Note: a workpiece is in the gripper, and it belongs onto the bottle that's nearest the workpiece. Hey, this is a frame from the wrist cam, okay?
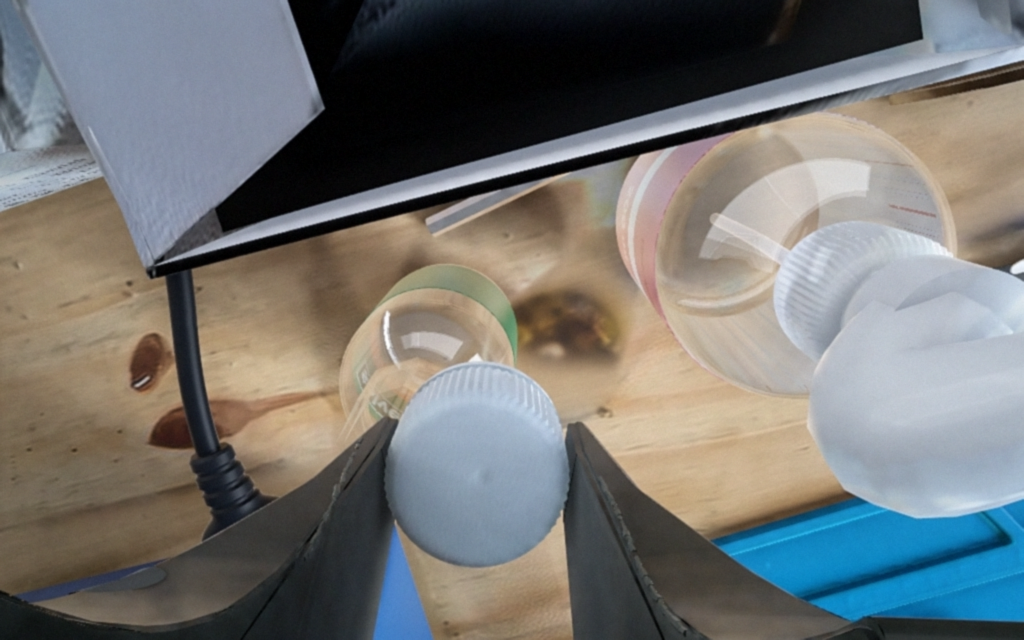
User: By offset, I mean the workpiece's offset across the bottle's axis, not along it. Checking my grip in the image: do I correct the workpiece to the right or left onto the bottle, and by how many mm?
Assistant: Left, 15.1 mm
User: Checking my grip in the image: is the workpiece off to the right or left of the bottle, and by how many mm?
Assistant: Right, 15.1 mm
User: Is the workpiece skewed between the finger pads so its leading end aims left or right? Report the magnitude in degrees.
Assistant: Left, 1°
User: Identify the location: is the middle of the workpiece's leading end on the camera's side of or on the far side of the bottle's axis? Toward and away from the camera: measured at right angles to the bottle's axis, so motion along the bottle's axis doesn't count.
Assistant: Camera's side
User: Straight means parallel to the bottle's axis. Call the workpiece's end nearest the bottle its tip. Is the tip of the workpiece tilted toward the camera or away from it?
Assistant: away
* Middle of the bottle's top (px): [400, 447]
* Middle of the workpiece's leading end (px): [480, 440]
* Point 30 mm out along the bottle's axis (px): [373, 519]
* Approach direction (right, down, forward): [0.01, -0.24, 0.97]
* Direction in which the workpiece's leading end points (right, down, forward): [-0.01, -0.16, 0.99]
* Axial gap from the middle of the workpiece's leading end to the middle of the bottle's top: 6.8 mm
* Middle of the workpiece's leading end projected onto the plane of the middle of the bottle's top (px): [482, 427]
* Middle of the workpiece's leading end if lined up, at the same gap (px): [395, 461]
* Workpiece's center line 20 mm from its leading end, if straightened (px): [474, 486]
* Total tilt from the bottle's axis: 5°
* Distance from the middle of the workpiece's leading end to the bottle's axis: 17.5 mm
